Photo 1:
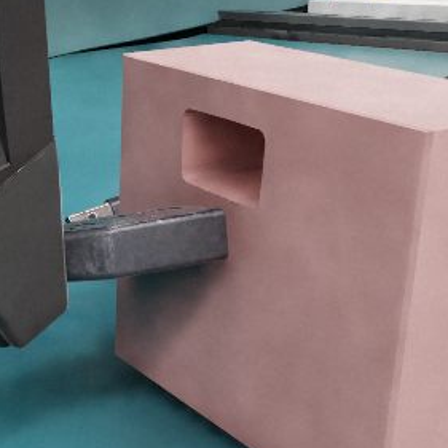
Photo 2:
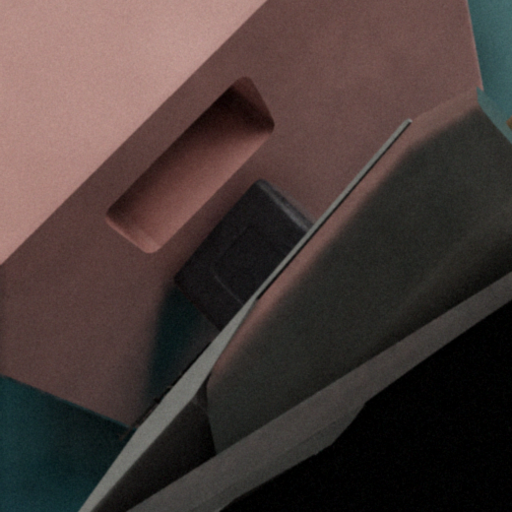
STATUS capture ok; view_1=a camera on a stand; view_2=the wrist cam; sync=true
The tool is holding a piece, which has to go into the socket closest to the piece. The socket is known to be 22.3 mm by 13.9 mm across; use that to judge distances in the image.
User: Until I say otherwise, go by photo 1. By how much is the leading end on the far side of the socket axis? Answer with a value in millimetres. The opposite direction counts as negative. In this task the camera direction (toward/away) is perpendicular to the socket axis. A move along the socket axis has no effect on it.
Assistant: 7.2
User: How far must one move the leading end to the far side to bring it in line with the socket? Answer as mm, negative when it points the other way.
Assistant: -7.2
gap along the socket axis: 1.4 mm
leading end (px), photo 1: [201, 231]
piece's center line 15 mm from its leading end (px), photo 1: [128, 243]
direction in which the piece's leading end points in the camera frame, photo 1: [0.92, -0.15, 0.36]
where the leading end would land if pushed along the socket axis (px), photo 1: [207, 229]
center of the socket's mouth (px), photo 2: [195, 168]
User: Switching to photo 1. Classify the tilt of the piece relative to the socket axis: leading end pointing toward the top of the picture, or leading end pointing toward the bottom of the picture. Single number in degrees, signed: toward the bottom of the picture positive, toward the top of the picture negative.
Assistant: 1.2
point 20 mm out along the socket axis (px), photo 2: [320, 278]
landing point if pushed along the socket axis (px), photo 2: [222, 226]
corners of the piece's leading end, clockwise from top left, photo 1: [173, 204], [227, 206], [231, 259], [177, 253]
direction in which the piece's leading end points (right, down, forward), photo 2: [-0.70, -0.68, 0.21]
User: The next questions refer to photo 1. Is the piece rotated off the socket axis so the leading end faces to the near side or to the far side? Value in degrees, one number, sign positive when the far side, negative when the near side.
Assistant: -3.2
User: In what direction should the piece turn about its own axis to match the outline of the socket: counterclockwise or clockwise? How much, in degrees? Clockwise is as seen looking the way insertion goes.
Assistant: 14.3 degrees clockwise
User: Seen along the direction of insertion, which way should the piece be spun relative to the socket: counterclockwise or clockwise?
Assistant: It should be spun clockwise.
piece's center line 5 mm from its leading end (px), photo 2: [255, 259]
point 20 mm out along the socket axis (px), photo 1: [123, 172]
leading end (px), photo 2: [229, 233]
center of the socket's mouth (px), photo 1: [220, 157]
